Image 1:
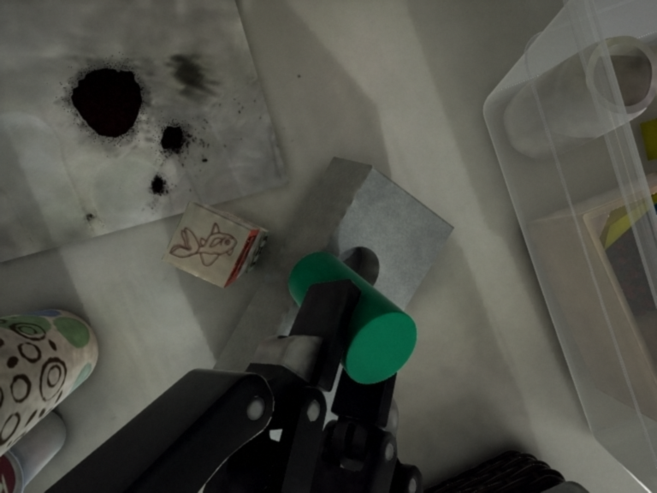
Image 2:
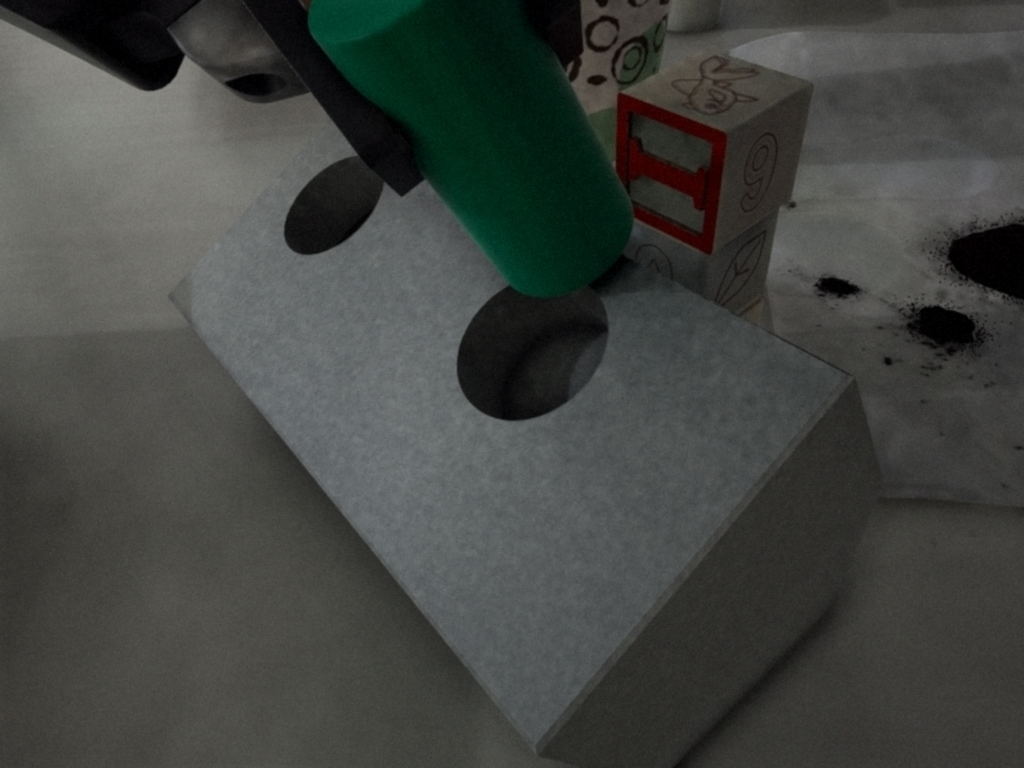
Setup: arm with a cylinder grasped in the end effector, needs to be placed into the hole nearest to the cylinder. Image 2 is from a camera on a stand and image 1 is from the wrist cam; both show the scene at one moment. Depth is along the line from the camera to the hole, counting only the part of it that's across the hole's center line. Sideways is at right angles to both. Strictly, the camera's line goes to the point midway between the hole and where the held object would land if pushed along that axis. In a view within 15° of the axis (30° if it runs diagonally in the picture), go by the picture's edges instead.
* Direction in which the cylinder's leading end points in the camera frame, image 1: [-0.41, -0.34, 0.85]
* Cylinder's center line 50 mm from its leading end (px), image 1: (366, 335)
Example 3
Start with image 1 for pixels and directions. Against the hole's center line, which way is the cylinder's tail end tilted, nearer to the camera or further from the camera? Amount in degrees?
Nearer, 0.5°
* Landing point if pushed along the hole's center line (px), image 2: (568, 242)
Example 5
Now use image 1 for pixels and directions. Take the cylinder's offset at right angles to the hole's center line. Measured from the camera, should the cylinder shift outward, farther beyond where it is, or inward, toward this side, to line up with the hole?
Outward
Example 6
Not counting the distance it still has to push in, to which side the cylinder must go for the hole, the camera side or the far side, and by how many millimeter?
To the far side, 17.8 mm.
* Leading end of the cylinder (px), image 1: (315, 278)
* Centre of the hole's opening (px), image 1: (354, 274)
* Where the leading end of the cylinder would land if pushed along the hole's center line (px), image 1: (314, 276)
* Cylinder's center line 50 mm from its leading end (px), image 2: (425, 25)
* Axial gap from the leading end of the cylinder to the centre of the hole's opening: 1.9 mm
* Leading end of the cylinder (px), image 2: (564, 236)
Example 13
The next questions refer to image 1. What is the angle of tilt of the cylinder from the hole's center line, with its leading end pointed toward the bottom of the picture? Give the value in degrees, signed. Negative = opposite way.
-1.2
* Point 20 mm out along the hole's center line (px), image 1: (374, 291)
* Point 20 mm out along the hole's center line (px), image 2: (476, 283)
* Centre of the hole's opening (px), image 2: (529, 344)
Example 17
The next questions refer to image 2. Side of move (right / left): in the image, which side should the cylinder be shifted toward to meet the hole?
Left
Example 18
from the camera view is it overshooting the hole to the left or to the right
to the right
